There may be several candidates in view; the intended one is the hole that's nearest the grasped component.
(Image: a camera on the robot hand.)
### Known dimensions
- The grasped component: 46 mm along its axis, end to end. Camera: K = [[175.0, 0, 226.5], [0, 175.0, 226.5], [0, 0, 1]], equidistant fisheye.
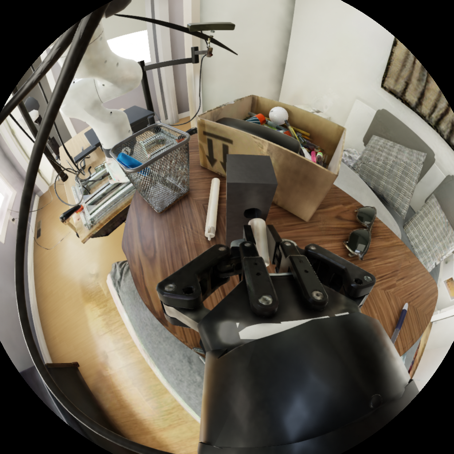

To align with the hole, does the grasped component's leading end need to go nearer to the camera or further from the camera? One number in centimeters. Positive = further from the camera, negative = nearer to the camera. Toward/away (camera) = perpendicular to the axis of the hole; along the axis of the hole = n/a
-0.6
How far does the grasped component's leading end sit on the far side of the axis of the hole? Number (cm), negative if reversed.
+0.6
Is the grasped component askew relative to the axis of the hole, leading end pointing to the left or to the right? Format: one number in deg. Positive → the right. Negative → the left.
0
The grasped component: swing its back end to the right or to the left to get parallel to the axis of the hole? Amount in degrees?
0°
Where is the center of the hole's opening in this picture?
(252, 213)
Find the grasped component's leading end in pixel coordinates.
(256, 222)
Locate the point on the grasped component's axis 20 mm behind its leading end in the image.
(257, 239)
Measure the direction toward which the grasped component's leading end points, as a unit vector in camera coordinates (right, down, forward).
[0.00, -0.86, 0.51]
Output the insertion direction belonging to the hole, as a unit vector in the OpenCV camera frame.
[0.00, -0.85, 0.53]
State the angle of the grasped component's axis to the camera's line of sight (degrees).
58
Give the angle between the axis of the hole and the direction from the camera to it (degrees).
54
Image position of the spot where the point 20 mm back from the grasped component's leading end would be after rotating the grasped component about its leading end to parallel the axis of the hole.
(258, 239)
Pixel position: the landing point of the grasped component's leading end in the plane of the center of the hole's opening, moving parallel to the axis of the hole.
(255, 216)
